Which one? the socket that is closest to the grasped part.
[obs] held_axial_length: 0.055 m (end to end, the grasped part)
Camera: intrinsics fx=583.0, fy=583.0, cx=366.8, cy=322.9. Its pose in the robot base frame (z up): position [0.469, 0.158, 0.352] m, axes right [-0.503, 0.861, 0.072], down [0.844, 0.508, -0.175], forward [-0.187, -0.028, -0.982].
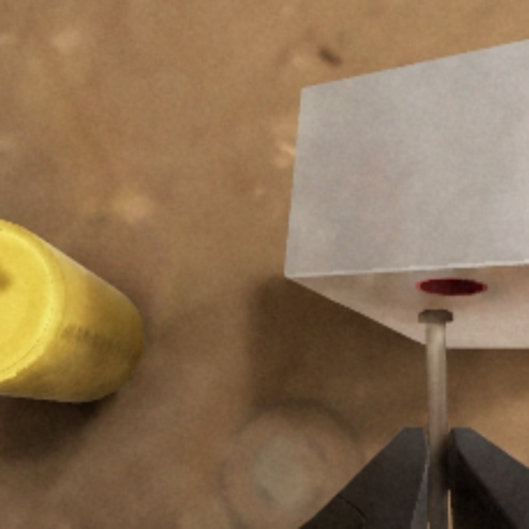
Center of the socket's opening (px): (451, 287)
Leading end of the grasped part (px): (435, 309)
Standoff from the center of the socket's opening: 0.003 m
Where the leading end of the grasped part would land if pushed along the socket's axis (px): (436, 294)
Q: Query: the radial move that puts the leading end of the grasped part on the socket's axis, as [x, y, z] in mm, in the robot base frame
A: [-0.7, 1.4, 5.9]
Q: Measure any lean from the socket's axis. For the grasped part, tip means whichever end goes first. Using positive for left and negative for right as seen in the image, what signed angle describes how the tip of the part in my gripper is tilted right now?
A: 3°
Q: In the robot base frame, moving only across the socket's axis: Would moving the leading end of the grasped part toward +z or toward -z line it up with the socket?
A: +z
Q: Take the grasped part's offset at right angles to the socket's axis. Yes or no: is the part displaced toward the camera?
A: No
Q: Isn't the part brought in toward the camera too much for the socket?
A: No
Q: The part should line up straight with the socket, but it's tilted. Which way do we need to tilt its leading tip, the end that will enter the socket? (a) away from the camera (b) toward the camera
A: a
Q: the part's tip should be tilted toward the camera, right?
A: no
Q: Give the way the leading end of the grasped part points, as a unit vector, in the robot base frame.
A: [-0.84, -0.52, 0.17]
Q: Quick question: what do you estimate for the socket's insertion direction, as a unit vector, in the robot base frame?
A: [-0.89, -0.45, 0.00]
